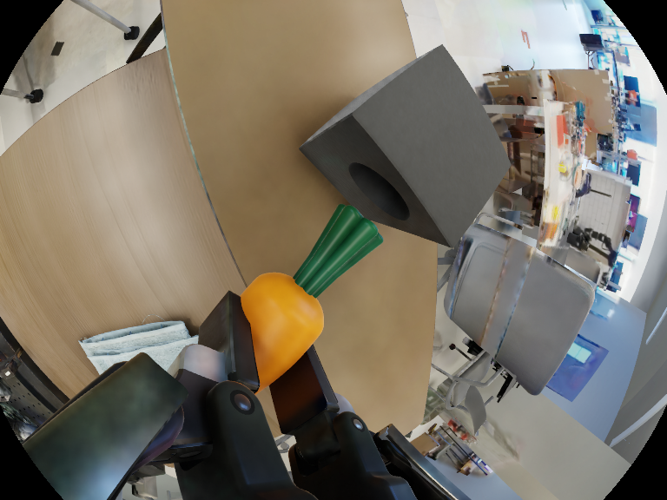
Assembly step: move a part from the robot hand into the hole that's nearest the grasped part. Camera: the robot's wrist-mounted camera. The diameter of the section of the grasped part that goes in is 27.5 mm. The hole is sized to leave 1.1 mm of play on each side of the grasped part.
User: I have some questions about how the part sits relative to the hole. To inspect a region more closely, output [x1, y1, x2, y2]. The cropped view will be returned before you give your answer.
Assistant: [240, 120, 500, 380]
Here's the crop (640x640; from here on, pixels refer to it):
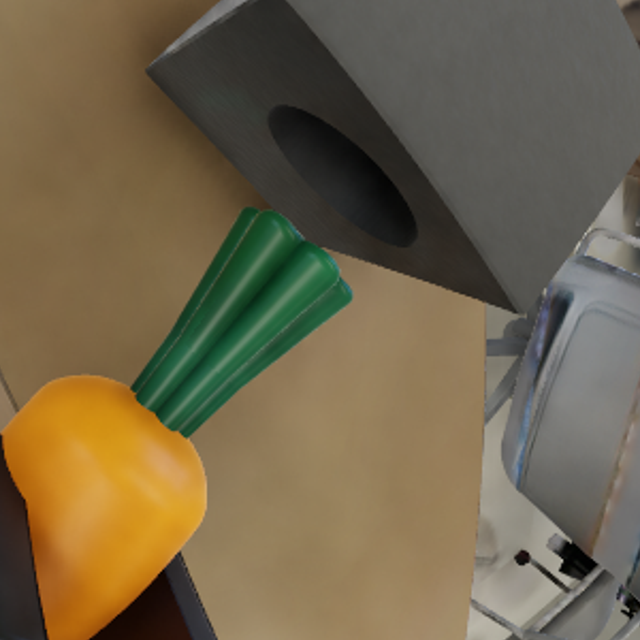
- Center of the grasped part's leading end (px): (304, 245)
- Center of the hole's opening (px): (340, 178)
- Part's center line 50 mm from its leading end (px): (76, 506)
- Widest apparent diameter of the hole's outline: 197 px
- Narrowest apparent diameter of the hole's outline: 62 px
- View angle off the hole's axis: 72°
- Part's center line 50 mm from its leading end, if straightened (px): (68, 498)
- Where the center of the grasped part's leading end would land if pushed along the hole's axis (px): (359, 186)
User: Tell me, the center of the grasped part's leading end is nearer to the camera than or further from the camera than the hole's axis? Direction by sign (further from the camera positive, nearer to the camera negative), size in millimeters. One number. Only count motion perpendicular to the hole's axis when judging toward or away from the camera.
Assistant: -3.6
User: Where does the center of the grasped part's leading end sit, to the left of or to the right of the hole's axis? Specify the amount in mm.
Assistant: Right, 2.8 mm
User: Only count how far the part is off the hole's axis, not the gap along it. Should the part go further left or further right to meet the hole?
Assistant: left
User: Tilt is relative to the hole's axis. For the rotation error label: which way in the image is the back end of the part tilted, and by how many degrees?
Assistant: Right, 2°
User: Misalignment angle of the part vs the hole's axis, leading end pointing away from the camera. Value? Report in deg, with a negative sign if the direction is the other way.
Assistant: 0
